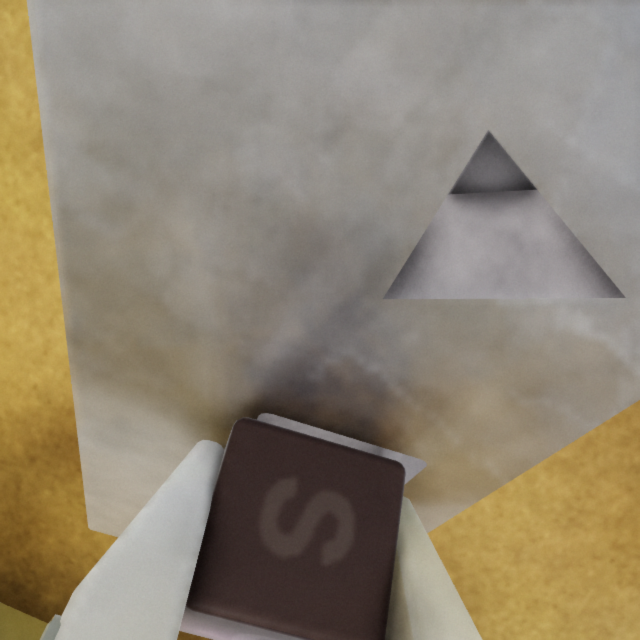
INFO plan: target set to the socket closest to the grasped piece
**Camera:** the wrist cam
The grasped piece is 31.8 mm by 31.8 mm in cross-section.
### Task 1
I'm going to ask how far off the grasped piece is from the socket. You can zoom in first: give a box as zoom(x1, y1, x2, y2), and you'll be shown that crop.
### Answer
zoom(140, 250, 530, 640)
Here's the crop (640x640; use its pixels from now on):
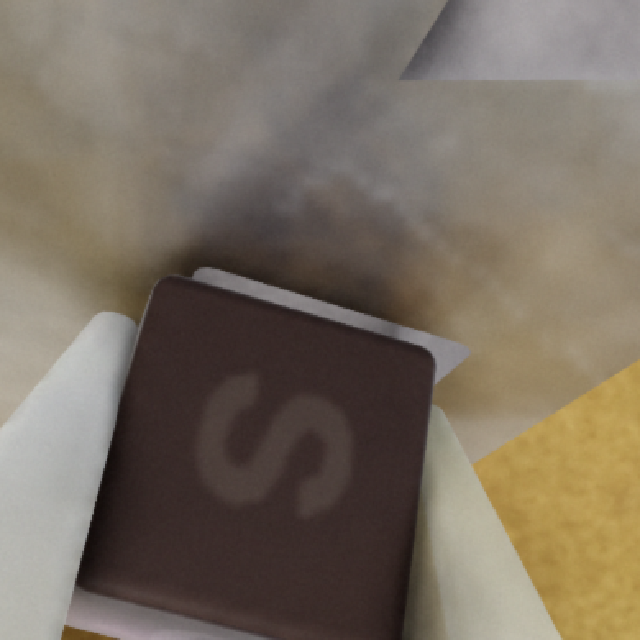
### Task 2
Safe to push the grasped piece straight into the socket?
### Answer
No. Move the grasped piece 3.6 mm right and 4.2 mm to the far side. Then guide it straight in.
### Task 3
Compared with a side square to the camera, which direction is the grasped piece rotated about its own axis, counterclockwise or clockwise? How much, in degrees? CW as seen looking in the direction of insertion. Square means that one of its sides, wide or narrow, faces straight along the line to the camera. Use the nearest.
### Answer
Clockwise, 9 degrees
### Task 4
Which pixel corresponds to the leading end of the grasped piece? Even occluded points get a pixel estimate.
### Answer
(271, 352)
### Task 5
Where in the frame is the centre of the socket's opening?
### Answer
(300, 356)
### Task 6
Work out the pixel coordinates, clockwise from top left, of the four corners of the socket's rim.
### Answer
(198, 263), (477, 348), (381, 430), (152, 363)
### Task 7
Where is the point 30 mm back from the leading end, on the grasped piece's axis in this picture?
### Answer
(210, 625)
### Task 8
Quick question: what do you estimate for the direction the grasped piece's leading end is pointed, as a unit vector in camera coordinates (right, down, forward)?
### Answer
[0.19, -0.81, 0.56]
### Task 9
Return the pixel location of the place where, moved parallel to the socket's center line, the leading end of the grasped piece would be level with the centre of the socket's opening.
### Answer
(274, 336)
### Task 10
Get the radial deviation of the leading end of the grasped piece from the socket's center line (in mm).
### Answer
5.5 mm
